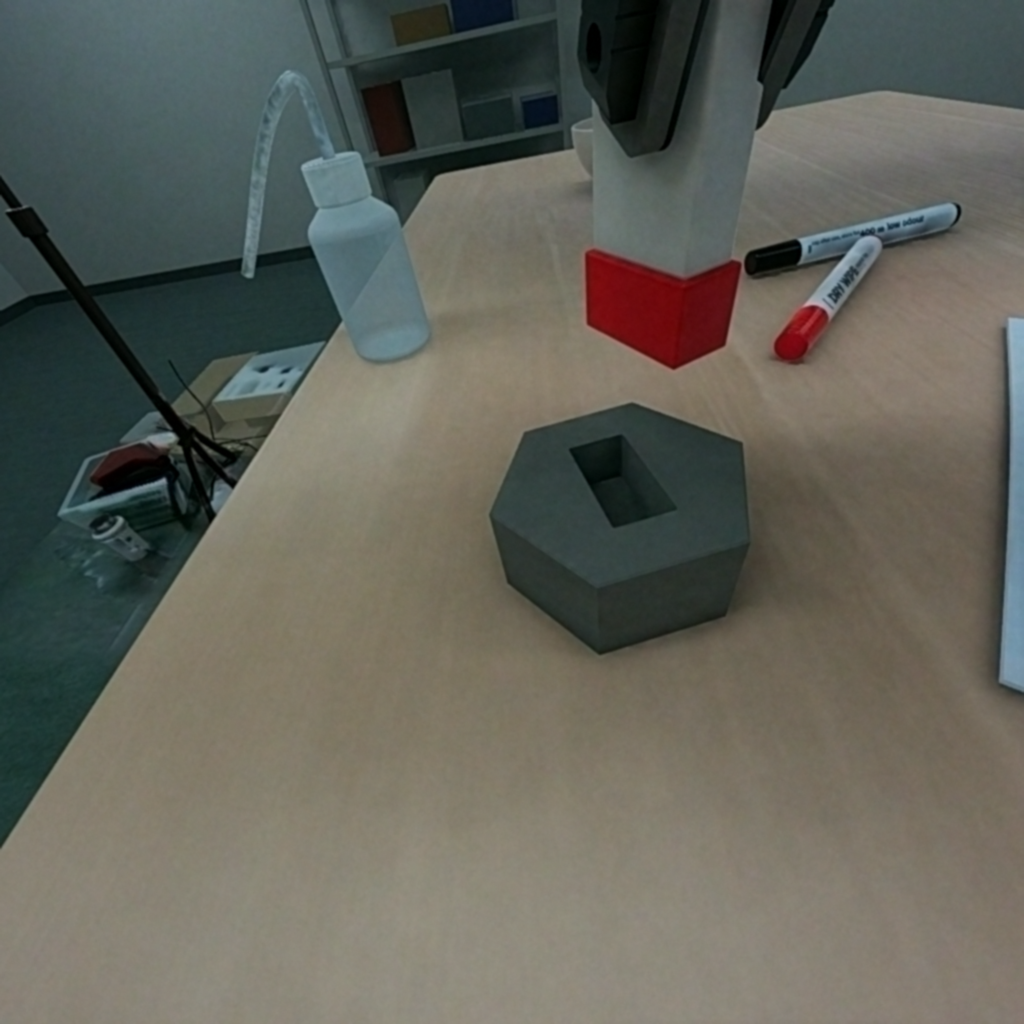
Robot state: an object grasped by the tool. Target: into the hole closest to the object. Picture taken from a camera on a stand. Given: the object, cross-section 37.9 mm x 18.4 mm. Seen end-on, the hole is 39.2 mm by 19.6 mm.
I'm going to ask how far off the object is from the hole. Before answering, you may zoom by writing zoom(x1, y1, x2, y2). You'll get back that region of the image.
zoom(380, 0, 940, 560)
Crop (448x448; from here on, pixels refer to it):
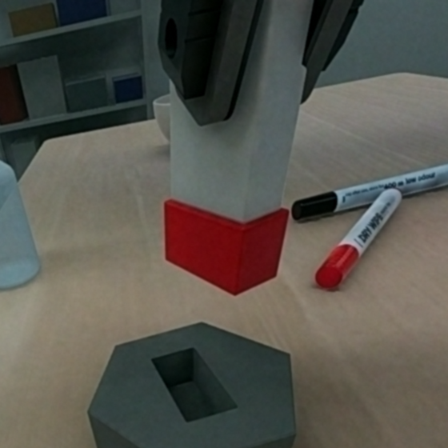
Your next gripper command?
Roll the object 15° clockwise, as seen from its tail end. Move the object 8 mm left and 22 mm to the near side. Then guide it straight in.
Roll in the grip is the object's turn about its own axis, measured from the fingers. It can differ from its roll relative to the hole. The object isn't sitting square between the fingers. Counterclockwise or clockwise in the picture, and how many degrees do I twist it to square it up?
Clockwise, 12°
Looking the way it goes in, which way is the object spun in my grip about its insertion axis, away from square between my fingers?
Counterclockwise
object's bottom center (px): (216, 268)
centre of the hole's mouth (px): (190, 381)
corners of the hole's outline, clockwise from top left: (150, 359), (193, 346), (238, 407), (186, 422)
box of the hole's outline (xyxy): [150, 346, 238, 422]
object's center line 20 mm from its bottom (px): (221, 207)
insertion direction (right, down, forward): [0.15, 0.69, 0.71]
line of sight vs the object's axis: 64°
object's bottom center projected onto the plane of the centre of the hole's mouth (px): (211, 347)
